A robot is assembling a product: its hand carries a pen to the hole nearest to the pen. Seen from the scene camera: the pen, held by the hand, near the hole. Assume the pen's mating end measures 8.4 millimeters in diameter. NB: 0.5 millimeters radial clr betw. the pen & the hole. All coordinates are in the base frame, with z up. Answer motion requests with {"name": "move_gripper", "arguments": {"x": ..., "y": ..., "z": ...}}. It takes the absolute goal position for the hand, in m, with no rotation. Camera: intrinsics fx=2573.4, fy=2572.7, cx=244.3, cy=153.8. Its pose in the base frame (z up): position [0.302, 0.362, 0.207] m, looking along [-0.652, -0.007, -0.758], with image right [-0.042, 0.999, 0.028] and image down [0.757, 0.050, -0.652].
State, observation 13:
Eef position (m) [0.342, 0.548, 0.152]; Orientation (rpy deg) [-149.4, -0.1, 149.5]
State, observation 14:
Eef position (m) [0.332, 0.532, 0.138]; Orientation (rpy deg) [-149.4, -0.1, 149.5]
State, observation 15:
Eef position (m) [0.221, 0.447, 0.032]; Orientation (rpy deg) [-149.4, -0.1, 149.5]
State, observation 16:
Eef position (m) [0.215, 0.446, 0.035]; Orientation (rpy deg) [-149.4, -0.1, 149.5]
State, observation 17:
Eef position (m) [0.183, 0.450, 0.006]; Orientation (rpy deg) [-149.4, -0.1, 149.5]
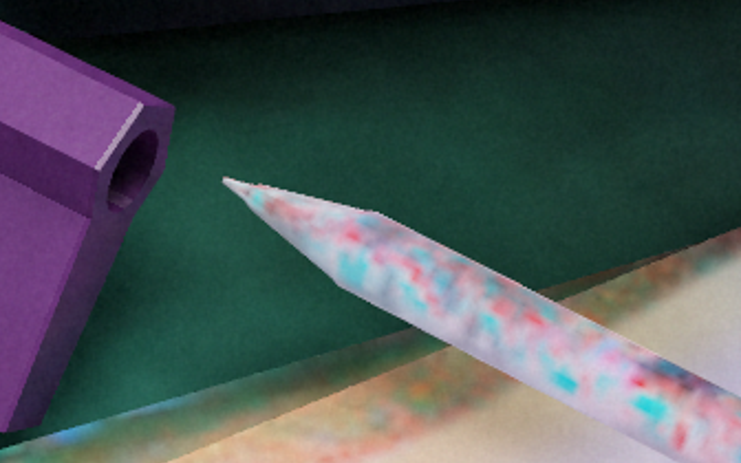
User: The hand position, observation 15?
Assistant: [0.221, 0.447, 0.032]

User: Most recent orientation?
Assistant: [-149.4, -0.1, 149.5]

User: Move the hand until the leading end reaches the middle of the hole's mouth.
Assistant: {"name": "move_gripper", "arguments": {"x": 0.183, "y": 0.441, "z": 0.007}}
